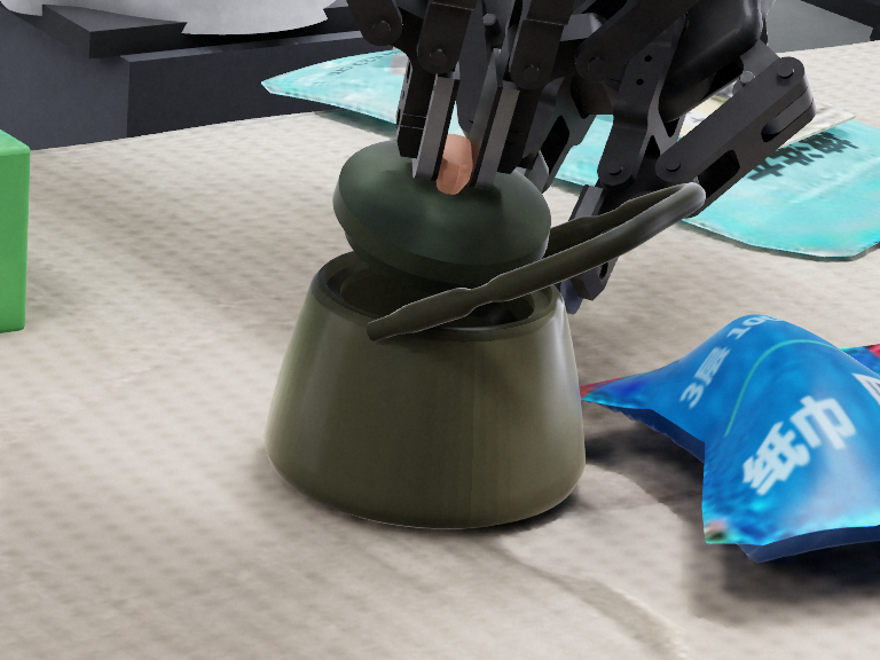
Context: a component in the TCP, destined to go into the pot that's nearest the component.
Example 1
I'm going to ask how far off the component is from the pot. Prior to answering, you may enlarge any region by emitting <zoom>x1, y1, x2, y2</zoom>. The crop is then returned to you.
<zoom>260, 0, 690, 430</zoom>
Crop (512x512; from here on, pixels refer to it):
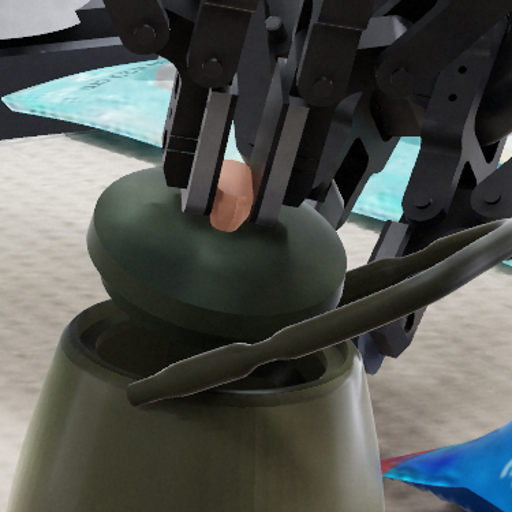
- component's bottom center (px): (208, 286)
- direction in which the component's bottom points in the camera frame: [-0.21, 0.79, 0.57]
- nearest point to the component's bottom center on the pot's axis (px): (216, 291)
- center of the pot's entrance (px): (212, 339)
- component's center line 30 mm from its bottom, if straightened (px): (218, 174)
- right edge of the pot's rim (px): (349, 351)

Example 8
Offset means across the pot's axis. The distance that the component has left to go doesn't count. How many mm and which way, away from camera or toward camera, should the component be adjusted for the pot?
3.6 mm toward the camera.

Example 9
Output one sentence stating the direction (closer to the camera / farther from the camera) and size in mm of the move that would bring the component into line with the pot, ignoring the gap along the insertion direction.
Move it 3.6 mm closer to the camera.

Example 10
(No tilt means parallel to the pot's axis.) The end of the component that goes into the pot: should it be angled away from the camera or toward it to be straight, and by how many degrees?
Toward the camera, 14°
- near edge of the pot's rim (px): (208, 389)
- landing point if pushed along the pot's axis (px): (204, 333)
